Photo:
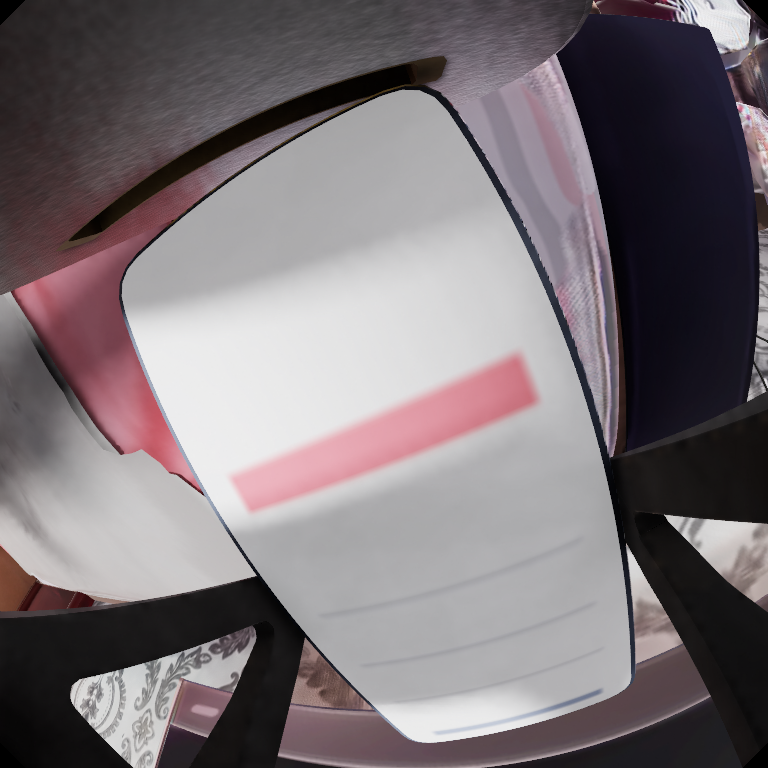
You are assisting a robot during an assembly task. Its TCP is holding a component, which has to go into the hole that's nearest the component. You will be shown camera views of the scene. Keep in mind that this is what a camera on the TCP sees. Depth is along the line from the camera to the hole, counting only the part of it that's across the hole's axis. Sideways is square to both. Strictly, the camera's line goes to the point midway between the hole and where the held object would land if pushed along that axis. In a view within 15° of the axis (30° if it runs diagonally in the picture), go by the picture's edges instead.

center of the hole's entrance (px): [209, 151]
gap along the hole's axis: 7 mm
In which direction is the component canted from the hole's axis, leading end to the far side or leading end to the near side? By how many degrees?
22° to the far side
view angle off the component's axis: 57°
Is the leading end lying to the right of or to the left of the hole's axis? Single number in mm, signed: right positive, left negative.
5
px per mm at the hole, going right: 5.3
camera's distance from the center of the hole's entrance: 7.5 cm
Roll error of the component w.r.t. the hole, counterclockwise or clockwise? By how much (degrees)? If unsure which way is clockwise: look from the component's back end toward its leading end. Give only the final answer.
1° clockwise
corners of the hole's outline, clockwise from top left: [64, 243], [418, 61], [415, 84], [101, 232]
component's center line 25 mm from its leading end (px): [298, 287]
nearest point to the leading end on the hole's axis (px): [221, 185]
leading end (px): [247, 174]
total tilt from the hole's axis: 22°
